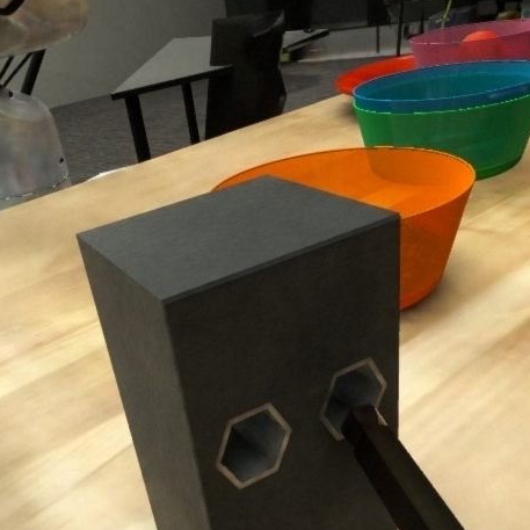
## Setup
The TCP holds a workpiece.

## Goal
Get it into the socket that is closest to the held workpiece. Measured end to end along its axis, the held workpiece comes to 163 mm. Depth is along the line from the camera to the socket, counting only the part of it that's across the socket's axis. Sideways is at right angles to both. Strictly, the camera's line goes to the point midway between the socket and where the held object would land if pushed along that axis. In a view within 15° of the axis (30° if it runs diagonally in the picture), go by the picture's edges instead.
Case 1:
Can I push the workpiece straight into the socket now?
No. Swing the workpiece's tail end 13° toward the top of the picture and 15° to the far side, pivoting on its leading end. Shift the workpiece 2.5 mm toward the top of the picture and 2.6 mm to the near side. Then guide it straight in.
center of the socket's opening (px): (353, 399)
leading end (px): (357, 417)
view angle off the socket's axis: 50°
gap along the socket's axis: 1.2 mm
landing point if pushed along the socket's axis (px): (353, 414)
